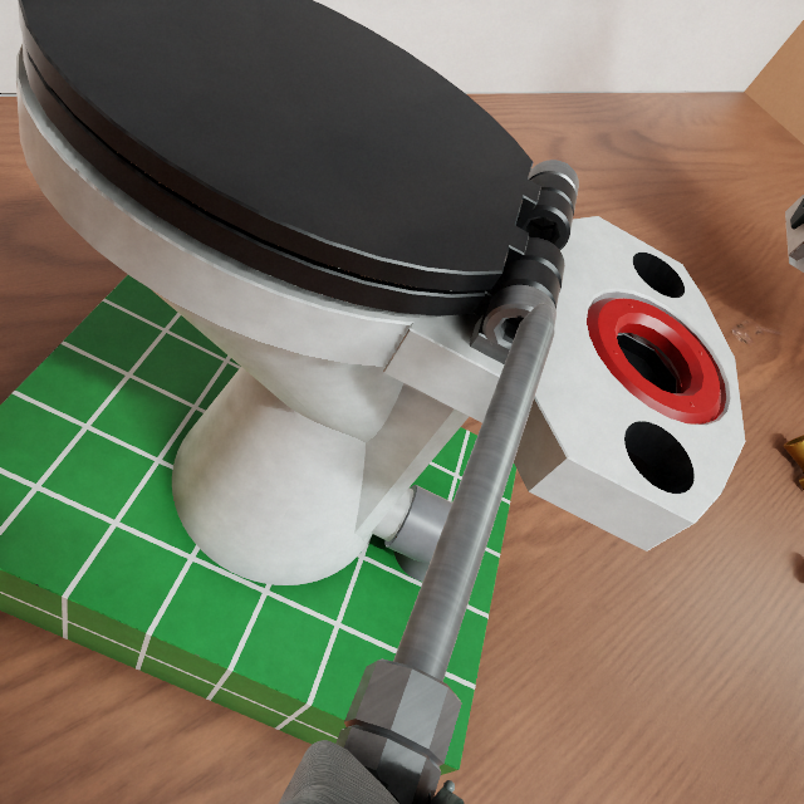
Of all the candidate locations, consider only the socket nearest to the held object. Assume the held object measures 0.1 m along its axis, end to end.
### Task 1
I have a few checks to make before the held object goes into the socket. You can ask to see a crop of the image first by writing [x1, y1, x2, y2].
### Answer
[290, 0, 710, 420]
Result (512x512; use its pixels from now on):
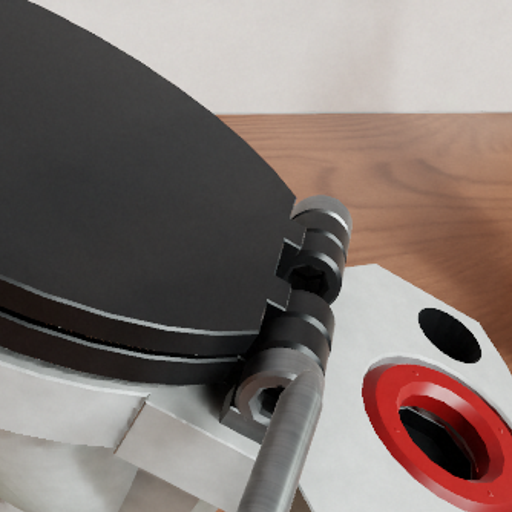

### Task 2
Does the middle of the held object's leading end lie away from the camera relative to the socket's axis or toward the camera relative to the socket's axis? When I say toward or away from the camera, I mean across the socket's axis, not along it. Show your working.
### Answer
Leading end at (310, 374), socket at (305, 284)
Gap along the axis ≈ 38.3 mm
Pushed straight in, it lands at (337, 241)
Its miss has a component of 47.9 px toward the camera
Scale that way ≈ 5.16 px/mm
Offset = 47.9 / 5.16 = 9.3 mm
So: toward

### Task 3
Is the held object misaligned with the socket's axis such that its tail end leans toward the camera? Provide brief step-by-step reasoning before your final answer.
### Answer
If it were straight, the held object would be seen about 37° from end-on
It's seen about 42° from end-on
Its tail end leans 42 - 37 = 5° away from the camera, so its leading end points toward the camera
So: no

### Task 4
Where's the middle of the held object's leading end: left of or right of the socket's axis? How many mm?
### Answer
right, 3.9 mm
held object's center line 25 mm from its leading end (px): (264, 507)
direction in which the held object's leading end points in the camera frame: [0.35, -0.73, 0.58]
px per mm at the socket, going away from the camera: 4.9
